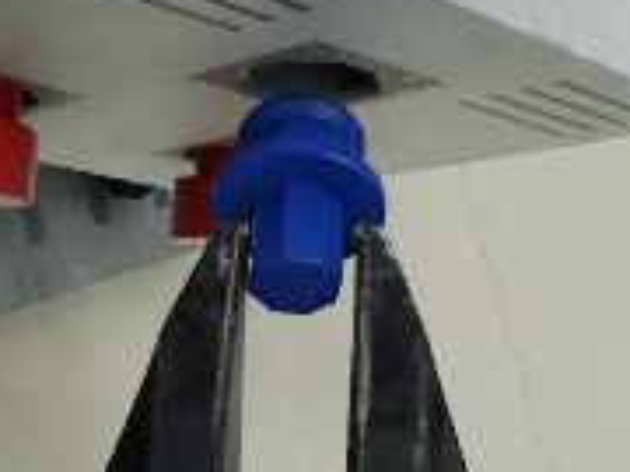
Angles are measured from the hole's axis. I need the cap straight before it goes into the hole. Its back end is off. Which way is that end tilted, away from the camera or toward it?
Toward the camera.
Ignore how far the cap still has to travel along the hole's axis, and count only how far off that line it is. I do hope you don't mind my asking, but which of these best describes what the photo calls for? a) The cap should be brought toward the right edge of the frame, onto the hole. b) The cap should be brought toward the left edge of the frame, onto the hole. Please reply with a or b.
a
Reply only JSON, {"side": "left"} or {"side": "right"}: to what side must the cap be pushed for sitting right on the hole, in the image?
{"side": "right"}
